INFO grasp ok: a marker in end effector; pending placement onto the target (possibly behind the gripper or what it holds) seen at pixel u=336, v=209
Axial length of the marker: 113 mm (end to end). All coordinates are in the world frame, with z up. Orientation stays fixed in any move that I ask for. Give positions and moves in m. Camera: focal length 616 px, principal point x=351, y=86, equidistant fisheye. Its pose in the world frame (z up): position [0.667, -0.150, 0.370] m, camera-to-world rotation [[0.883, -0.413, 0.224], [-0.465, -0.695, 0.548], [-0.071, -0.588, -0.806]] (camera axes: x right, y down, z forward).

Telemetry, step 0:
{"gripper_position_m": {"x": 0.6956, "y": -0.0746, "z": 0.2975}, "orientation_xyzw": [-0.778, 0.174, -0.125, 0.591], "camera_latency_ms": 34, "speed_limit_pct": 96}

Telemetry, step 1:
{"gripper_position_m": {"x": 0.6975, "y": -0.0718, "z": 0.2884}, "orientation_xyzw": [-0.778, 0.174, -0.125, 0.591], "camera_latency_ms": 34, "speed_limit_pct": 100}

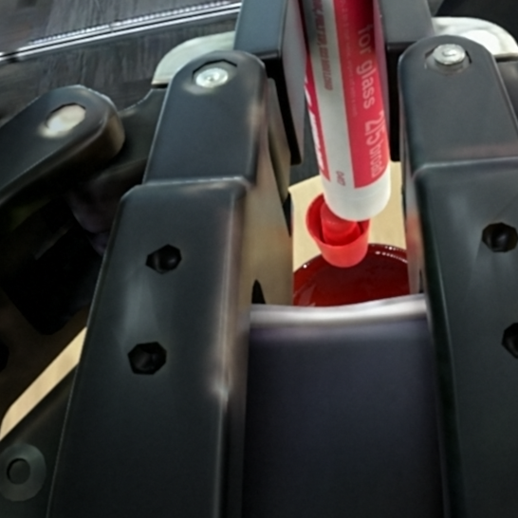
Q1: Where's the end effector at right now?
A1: {"x": 0.6975, "y": -0.0718, "z": 0.2884}

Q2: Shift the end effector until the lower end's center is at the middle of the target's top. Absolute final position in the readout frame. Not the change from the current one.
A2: {"x": 0.6904, "y": -0.0722, "z": 0.2855}

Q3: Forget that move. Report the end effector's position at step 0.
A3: {"x": 0.6956, "y": -0.0746, "z": 0.2975}
